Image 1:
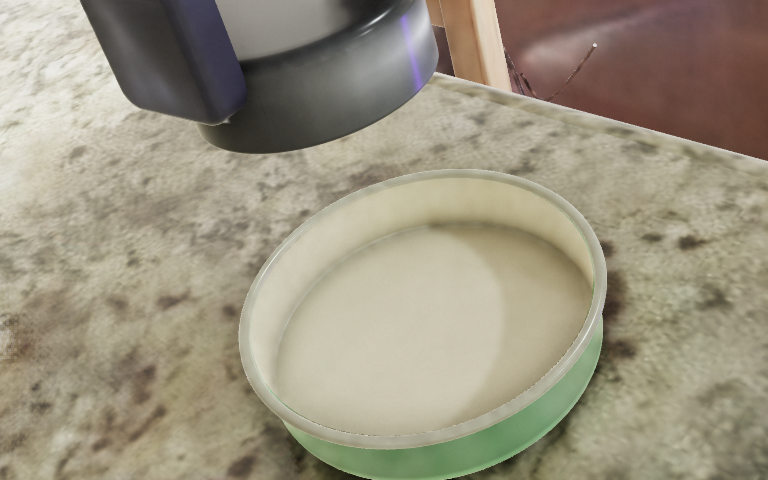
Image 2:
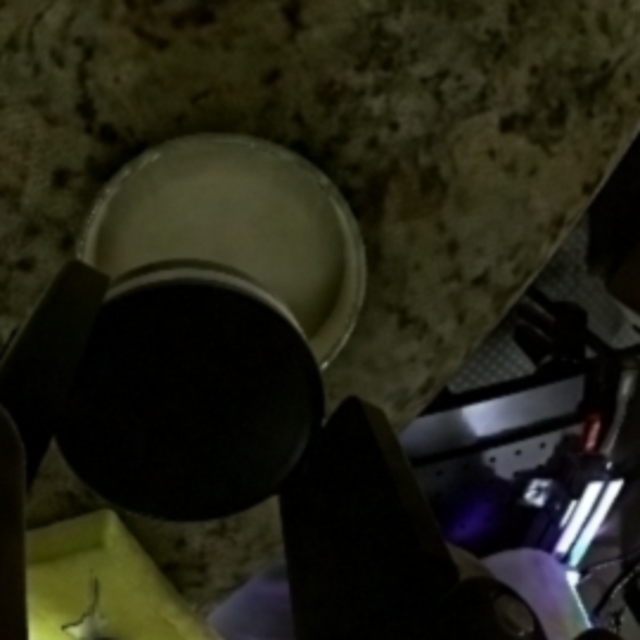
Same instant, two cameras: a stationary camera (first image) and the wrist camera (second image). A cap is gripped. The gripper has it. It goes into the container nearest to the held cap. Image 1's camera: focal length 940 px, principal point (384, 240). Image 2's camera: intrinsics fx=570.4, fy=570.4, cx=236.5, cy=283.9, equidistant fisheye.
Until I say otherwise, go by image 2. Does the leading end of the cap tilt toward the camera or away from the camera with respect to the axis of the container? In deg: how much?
away, 2.1°
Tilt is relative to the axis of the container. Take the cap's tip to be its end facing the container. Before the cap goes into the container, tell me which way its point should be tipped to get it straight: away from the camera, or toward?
Toward
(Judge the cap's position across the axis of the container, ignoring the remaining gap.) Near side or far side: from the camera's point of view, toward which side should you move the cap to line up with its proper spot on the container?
Far side
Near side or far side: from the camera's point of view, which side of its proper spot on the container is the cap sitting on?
Near side
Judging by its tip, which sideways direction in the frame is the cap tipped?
Left
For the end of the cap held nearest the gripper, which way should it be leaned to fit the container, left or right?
left
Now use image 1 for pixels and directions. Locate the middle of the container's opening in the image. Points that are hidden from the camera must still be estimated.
(414, 287)
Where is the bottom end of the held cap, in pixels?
(317, 86)
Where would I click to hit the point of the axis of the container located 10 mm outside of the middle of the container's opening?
(402, 251)
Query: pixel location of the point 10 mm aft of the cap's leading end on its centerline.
(297, 29)
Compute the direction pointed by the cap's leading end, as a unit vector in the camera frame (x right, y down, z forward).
[0.26, 0.78, 0.56]
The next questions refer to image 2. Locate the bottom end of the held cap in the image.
(184, 377)
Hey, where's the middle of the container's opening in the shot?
(219, 284)
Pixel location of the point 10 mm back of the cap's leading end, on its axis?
(187, 409)
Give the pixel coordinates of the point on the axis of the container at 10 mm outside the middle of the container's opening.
(218, 299)
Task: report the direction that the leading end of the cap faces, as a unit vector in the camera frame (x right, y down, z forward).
[-0.12, -0.32, 0.94]
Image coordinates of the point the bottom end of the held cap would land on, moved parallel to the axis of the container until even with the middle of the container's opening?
(198, 271)
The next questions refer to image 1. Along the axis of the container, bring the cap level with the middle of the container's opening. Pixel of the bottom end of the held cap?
(395, 306)
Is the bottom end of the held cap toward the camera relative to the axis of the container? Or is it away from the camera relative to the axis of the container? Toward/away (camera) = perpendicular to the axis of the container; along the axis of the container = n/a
toward
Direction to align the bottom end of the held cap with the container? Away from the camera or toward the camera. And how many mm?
away, 3.5 mm
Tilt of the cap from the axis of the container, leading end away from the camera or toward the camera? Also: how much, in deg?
toward, 6.0°
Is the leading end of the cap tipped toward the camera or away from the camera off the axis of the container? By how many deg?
toward, 6.0°
